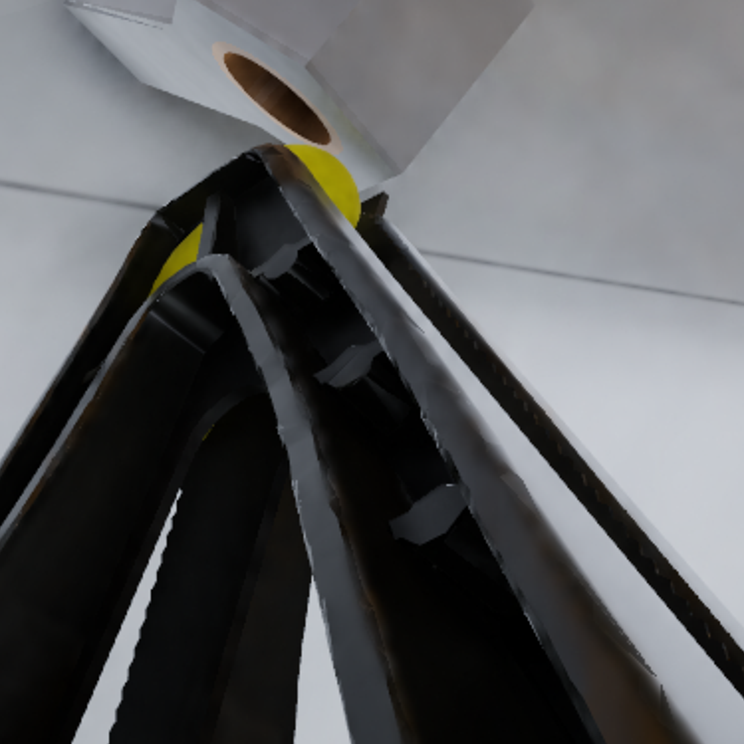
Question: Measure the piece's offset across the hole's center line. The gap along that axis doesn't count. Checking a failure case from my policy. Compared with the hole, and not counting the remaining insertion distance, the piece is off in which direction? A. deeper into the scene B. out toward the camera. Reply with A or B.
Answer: B
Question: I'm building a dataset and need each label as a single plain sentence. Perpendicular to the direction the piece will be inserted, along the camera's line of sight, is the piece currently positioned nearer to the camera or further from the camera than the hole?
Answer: It is positioned nearer to the camera.
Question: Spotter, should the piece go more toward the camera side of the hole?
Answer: No
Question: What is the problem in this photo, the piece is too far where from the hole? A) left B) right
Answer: B
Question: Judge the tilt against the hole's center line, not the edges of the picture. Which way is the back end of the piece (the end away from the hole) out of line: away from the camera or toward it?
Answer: Away from the camera
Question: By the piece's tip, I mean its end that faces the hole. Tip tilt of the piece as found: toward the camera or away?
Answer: As found, the tip is tilted 1.7° toward the camera.
